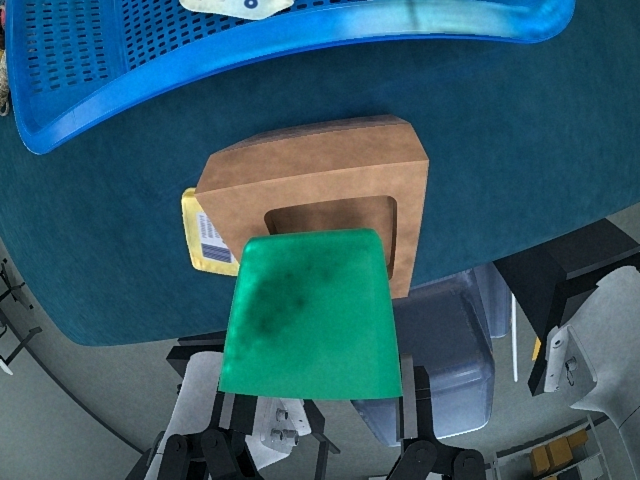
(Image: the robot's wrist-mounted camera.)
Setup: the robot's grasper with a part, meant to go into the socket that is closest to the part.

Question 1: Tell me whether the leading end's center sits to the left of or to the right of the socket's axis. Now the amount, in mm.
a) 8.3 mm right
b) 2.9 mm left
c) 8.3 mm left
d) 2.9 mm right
c

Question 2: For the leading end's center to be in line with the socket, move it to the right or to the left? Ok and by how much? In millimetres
Right, 8.3 mm

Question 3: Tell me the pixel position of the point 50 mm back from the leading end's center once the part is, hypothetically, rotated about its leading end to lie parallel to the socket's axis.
(324, 360)

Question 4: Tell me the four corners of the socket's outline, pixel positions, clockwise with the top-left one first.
(258, 210), (398, 192), (392, 281), (297, 291)

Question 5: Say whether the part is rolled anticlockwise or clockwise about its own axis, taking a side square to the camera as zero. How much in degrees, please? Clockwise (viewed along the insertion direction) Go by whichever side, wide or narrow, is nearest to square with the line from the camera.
Anticlockwise, 10°

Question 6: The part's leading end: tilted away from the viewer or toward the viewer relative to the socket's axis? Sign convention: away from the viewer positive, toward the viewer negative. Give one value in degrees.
-9

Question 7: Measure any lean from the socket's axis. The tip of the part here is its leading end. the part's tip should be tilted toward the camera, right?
no

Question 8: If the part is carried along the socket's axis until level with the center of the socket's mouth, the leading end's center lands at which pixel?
(322, 253)

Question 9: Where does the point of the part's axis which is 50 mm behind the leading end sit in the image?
(321, 363)

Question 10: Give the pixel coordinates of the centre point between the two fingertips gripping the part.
(322, 363)

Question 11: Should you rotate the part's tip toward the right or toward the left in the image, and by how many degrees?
Toward the left, 2°

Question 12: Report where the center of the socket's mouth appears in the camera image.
(337, 252)

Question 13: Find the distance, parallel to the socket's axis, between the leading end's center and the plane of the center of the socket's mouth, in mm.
6.7 mm

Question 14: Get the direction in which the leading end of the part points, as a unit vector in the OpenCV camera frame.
[0.01, -0.87, 0.49]

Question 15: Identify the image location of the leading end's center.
(322, 264)

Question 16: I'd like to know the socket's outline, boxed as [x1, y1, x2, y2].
[258, 192, 398, 291]
